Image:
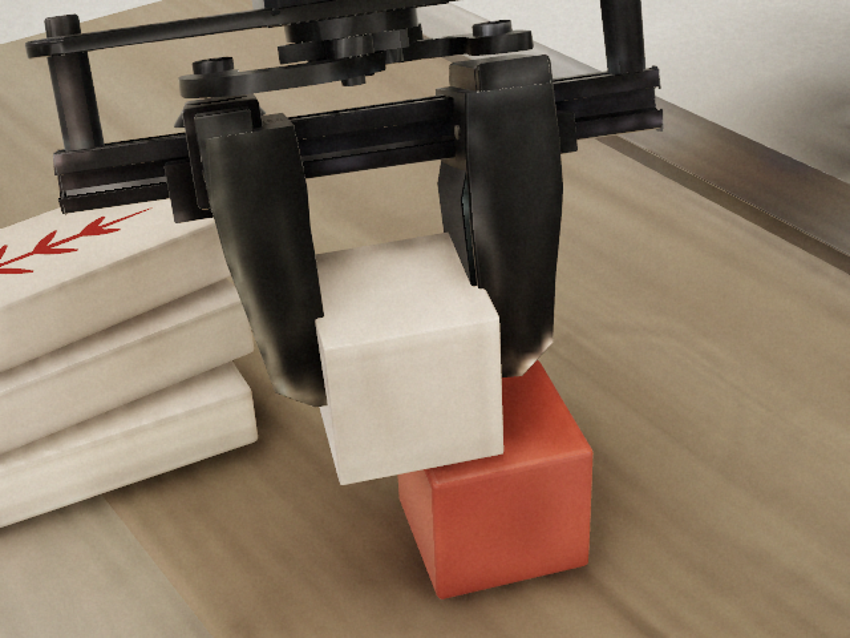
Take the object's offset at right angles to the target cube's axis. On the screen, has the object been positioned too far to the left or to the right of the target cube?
It has been positioned too far to the left.
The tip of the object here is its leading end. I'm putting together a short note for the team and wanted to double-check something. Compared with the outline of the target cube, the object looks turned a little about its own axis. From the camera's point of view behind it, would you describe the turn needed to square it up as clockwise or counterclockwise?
Counterclockwise
